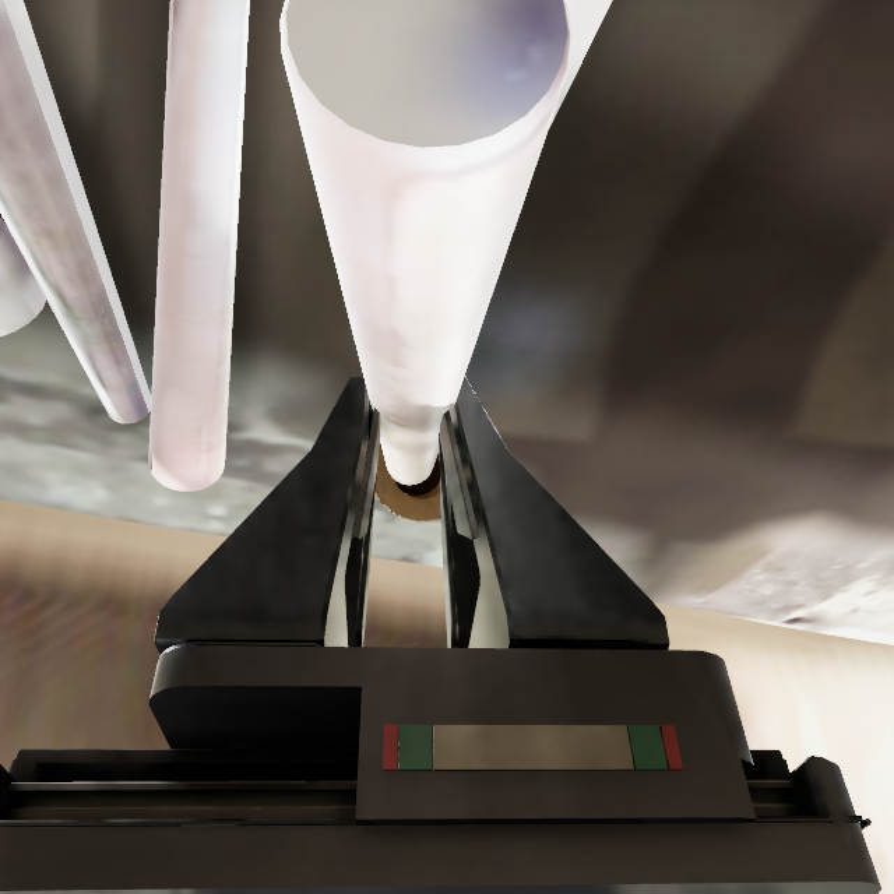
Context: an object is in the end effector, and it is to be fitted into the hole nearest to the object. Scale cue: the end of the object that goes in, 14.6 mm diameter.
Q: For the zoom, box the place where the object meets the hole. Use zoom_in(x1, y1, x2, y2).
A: zoom_in(320, 390, 490, 560)
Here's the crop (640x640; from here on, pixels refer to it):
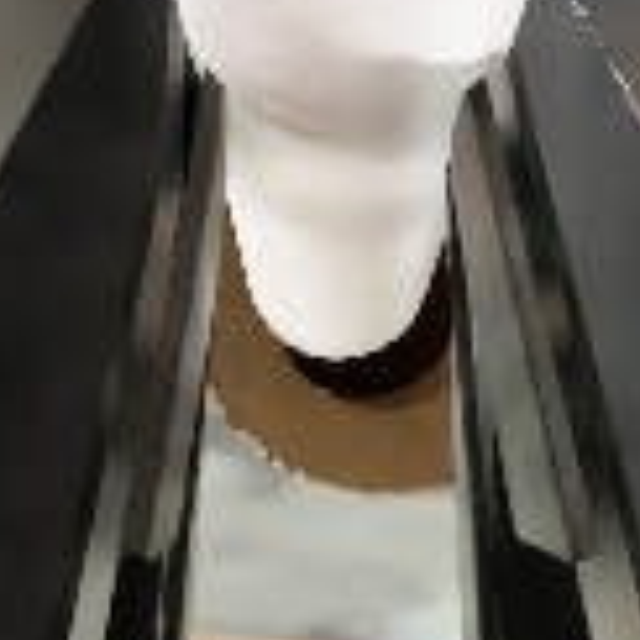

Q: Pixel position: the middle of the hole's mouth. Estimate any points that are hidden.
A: (383, 298)

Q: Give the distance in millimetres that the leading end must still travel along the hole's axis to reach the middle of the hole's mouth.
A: Hard to tell from nearly end-on: probably 1 to 25 mm. A side view would help.

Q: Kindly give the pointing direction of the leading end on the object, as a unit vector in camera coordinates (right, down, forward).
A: [-0.05, 0.23, 0.97]

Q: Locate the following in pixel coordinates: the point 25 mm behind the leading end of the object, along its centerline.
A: (341, 191)

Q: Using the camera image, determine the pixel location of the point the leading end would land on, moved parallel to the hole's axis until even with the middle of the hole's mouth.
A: (333, 273)

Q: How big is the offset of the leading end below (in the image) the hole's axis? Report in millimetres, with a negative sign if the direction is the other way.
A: -1.9

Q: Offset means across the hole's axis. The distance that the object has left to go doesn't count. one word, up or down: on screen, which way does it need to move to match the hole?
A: down

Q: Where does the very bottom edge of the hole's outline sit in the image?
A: (383, 410)

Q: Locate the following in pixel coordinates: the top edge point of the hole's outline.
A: (383, 186)

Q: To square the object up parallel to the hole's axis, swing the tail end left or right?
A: Right

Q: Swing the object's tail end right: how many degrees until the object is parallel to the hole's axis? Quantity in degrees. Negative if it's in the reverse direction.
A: +2.9

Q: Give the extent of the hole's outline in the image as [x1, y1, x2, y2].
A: [272, 186, 494, 410]

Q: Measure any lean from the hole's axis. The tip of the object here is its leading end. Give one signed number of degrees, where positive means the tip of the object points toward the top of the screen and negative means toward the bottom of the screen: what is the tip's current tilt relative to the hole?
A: -12.2

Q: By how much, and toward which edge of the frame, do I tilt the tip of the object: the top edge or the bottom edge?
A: 12.2° toward the top edge

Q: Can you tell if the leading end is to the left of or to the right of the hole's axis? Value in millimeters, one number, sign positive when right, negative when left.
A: -3.8

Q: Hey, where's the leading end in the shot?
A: (338, 273)

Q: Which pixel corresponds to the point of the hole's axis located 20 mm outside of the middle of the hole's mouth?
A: (405, 299)
